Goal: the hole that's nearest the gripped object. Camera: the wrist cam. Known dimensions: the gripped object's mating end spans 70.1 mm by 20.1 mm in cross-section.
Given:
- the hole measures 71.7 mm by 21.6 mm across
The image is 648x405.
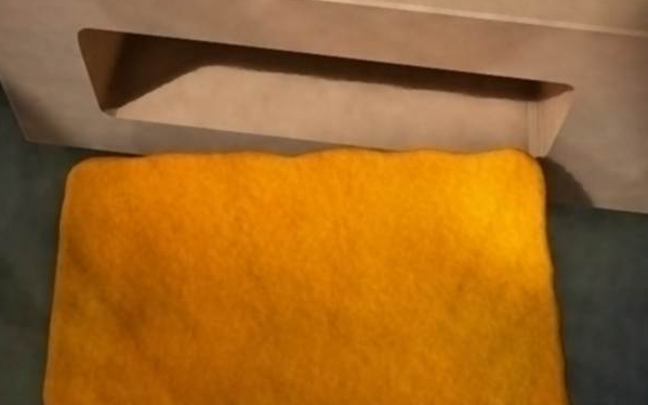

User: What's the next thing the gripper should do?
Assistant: Swing the gripped object's rear end 9 degrees left and 11 degrees toward the camera, pivoting on its leading end. Shift the gripped object 1.0 mm right and 9.1 mm toward the camera. Then slide it straight in.
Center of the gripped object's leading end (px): (306, 167)
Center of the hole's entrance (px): (322, 101)
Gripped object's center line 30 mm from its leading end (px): (309, 363)
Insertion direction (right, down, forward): [0.11, -0.83, 0.54]
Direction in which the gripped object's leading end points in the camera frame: [-0.03, -0.93, 0.36]
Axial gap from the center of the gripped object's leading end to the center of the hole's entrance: 6.3 mm
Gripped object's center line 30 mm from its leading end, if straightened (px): (279, 351)
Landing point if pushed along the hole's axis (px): (311, 134)
